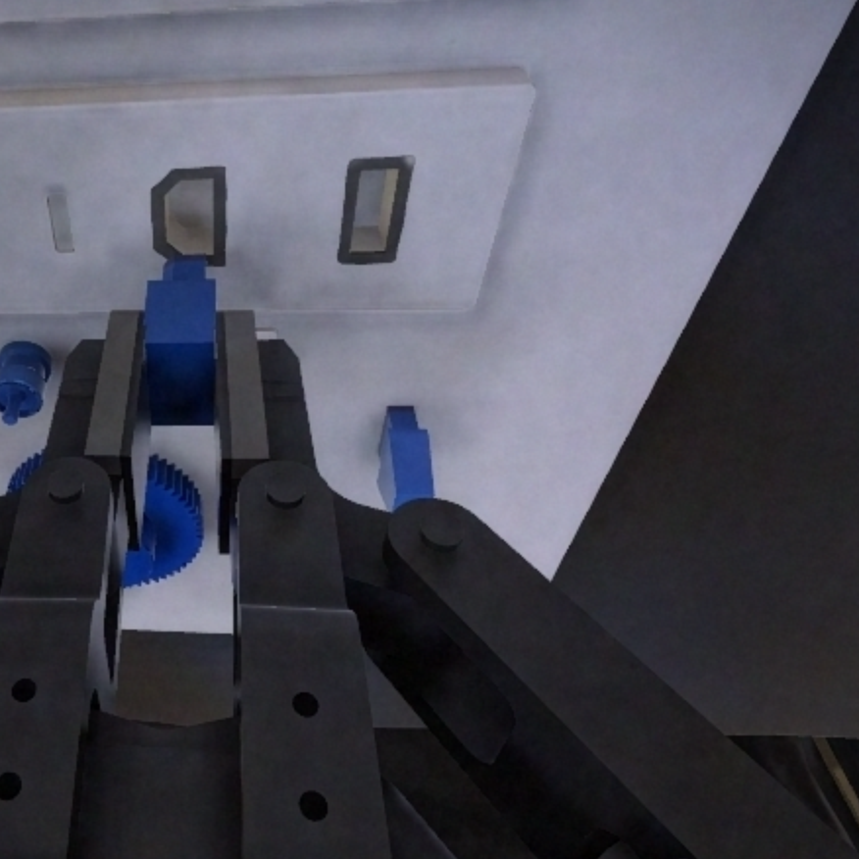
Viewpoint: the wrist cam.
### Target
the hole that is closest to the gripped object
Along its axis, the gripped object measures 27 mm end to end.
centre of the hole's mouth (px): (189, 219)
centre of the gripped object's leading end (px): (185, 288)
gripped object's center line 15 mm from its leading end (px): (183, 340)
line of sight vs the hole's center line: 31.4°
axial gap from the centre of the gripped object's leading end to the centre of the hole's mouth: 16 mm
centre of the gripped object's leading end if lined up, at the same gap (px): (187, 264)
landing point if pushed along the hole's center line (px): (188, 242)
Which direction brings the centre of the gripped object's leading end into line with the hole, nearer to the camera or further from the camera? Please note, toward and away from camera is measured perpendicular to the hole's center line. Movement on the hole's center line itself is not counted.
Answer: nearer
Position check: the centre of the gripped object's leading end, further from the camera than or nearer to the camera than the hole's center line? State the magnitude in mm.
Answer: 6 mm further
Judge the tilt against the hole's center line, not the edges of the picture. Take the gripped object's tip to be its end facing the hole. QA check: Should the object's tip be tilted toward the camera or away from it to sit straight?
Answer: The tip should be tilted 2.9° away from the camera.
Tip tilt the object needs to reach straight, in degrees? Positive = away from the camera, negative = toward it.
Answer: +2.9°
